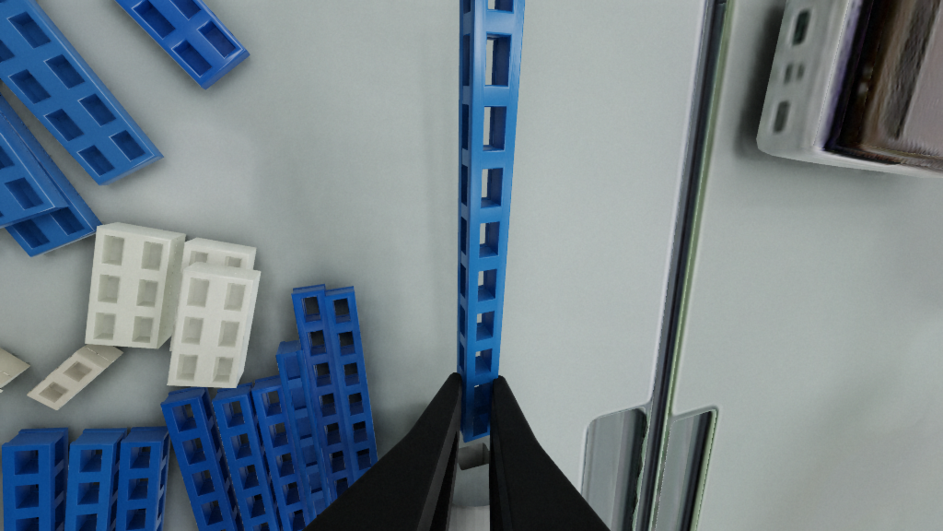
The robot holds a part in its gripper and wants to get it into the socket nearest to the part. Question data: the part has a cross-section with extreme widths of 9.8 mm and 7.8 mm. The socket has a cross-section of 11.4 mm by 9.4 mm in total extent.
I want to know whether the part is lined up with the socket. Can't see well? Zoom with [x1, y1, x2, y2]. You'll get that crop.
[370, 291, 610, 531]
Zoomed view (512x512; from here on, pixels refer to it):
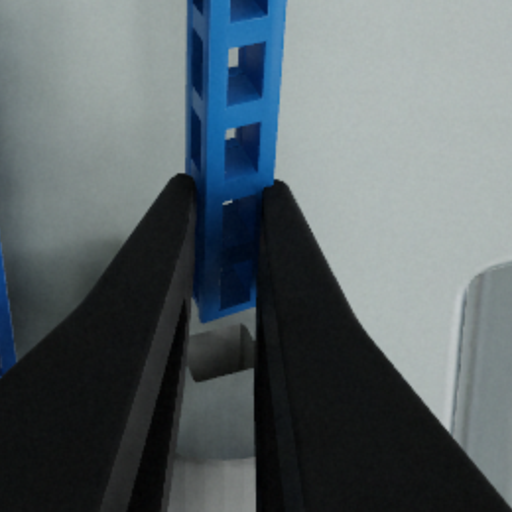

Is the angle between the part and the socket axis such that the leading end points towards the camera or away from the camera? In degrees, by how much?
away, 13°

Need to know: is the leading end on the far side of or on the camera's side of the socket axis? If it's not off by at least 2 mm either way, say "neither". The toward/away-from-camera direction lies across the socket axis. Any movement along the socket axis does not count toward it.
camera's side

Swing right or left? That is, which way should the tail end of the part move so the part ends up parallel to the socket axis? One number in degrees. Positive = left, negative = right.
0

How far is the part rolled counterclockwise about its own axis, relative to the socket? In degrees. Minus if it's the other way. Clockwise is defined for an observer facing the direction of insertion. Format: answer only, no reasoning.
2

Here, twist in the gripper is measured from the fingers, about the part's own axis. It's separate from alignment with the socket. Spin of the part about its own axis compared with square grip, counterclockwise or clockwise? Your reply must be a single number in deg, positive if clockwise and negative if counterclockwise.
-25

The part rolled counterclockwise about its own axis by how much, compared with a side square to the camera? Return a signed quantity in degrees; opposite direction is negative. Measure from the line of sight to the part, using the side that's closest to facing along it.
24

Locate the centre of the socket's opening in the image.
(220, 351)

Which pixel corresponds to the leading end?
(224, 293)

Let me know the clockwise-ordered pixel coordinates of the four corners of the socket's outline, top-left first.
(175, 339), (243, 322), (267, 364), (195, 383)

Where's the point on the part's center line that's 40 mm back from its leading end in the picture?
(233, 61)

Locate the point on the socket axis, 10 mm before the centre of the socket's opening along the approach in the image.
(222, 293)

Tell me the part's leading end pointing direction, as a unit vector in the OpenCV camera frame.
[-0.02, 0.90, 0.44]

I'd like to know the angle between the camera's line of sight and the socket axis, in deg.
49°

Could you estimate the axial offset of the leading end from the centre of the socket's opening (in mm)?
12.4 mm

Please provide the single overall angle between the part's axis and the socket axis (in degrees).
13°
